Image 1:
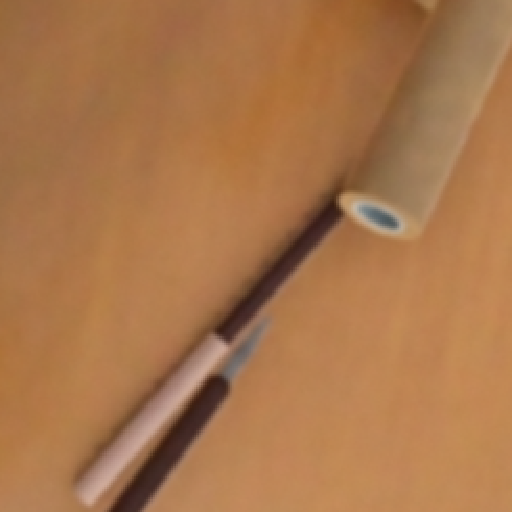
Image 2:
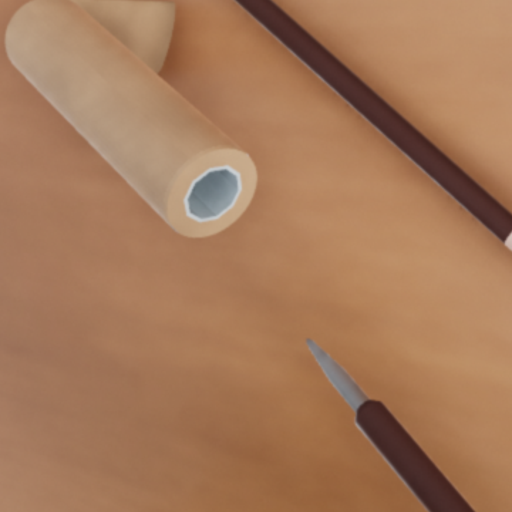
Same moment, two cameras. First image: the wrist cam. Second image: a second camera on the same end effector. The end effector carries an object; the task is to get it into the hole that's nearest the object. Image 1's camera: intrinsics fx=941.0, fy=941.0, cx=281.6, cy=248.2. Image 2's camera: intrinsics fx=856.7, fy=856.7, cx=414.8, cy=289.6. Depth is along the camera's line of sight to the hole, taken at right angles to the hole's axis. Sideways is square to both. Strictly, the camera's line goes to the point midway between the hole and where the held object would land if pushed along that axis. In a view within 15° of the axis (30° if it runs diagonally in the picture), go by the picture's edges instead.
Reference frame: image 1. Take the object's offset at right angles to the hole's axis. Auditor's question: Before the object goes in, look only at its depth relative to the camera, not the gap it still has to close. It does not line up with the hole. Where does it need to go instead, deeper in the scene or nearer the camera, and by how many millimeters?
Deeper in the scene, 2.2 mm
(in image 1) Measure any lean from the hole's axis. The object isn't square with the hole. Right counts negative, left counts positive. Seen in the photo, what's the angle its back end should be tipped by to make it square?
-9.7°
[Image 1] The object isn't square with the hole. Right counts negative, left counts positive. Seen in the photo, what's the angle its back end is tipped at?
9.7°
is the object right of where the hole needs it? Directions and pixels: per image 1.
no
